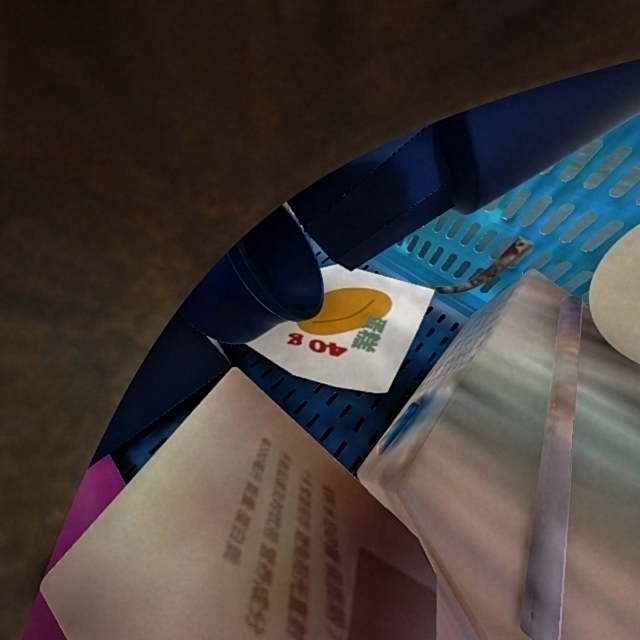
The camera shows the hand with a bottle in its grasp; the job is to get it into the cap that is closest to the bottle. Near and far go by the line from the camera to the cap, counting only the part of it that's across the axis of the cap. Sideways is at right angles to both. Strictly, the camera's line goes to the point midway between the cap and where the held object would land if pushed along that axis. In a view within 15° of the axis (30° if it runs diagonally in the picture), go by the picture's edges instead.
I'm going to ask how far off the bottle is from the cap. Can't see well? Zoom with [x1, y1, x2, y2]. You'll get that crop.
[100, 100, 380, 380]
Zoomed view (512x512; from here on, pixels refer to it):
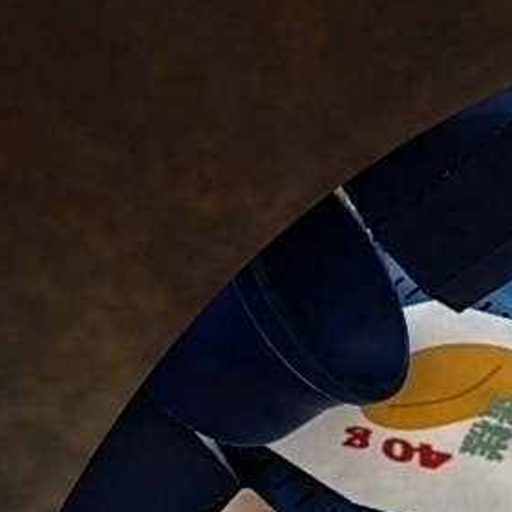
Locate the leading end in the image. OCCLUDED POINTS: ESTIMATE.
(397, 201)
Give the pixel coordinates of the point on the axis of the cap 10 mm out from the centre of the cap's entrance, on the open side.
(388, 252)
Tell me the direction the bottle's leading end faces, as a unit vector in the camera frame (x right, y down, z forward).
[-0.78, 0.43, 0.46]
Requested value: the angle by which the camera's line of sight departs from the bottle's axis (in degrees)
76.9 deg
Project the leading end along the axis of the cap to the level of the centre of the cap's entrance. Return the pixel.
(324, 247)
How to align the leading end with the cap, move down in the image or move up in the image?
Down
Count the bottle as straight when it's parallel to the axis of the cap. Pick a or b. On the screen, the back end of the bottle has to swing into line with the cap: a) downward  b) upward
a
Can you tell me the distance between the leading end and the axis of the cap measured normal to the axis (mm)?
6.2 mm
